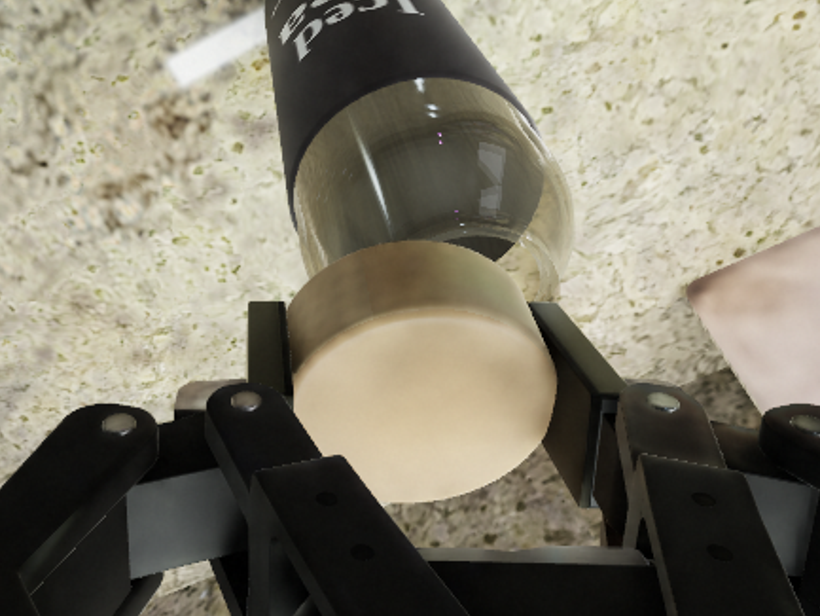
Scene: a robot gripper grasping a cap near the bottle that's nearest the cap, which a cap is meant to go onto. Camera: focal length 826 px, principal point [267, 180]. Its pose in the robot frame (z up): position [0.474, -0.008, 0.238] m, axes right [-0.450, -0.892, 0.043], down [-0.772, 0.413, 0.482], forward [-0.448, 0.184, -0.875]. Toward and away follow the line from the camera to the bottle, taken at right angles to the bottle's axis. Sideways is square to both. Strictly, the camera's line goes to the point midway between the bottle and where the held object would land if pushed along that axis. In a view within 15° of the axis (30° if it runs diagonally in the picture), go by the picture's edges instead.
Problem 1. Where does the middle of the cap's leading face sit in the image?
[401, 336]
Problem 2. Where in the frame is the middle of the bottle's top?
[465, 307]
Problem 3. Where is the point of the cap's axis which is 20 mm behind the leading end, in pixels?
[419, 412]
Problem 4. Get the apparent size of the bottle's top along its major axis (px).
193 px
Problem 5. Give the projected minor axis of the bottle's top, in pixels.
148 px
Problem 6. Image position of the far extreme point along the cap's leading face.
[433, 419]
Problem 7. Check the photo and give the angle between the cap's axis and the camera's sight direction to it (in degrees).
43°
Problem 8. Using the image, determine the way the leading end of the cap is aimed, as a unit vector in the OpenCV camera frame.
[-0.02, -0.52, 0.86]
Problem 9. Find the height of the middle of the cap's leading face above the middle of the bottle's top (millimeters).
12.4 mm
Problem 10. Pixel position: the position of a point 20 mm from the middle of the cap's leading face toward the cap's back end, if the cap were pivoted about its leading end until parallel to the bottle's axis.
[422, 409]
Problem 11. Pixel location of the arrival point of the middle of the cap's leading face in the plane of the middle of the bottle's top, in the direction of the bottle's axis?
[390, 299]
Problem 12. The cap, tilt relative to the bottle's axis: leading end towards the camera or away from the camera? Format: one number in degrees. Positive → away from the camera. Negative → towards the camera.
-1
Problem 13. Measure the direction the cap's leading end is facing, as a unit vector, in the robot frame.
[0.02, -0.04, -1.00]
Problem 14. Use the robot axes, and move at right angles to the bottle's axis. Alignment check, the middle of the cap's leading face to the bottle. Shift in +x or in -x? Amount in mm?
-x, 9.9 mm
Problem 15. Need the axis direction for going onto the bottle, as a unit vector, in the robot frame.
[0.00, 0.00, -1.00]
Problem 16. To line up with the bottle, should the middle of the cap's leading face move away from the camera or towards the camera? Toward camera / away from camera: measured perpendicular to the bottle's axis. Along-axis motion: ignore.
away
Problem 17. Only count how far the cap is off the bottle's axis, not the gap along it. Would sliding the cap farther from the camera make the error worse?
No
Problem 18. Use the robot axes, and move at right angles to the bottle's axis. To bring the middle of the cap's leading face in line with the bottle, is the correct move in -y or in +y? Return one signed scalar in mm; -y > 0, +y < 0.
+13.4
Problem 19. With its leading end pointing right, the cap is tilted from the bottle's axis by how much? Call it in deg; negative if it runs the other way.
+2
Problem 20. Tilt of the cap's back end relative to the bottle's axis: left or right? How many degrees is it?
left, 2°
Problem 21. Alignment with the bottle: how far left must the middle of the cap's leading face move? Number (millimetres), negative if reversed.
-14.4
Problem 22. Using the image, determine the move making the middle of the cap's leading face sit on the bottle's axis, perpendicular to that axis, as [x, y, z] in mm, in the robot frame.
[-9.9, -13.4, 0.0]
